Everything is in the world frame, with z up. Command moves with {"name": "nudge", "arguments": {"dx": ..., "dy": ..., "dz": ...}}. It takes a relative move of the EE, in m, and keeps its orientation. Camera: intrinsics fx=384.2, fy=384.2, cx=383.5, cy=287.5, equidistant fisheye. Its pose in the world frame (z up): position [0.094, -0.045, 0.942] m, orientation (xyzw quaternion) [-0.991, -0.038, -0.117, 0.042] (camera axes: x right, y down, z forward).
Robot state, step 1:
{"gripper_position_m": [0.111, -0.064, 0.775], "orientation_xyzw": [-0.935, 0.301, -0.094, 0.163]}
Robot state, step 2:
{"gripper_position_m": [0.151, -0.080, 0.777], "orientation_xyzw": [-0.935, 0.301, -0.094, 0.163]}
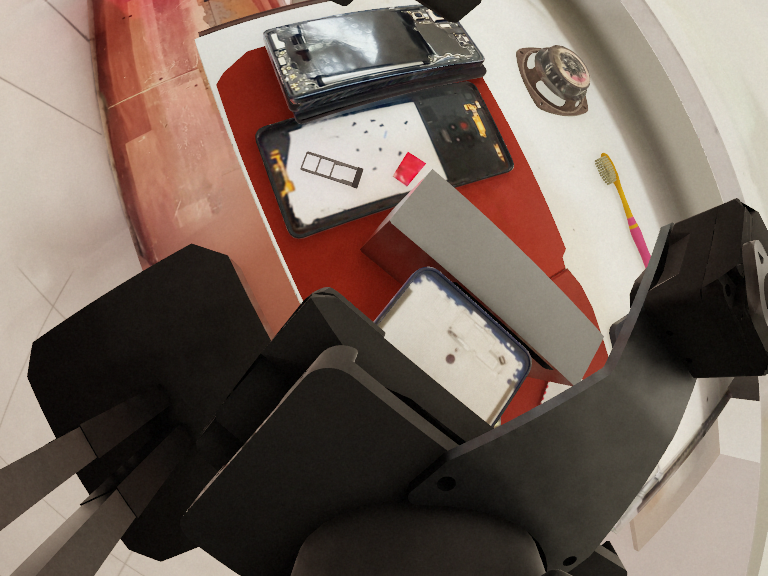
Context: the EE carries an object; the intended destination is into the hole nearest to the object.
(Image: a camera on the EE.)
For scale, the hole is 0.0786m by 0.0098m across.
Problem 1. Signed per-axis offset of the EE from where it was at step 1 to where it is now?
[0.040, -0.016, 0.002]

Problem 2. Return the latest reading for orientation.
[-0.935, 0.301, -0.094, 0.163]
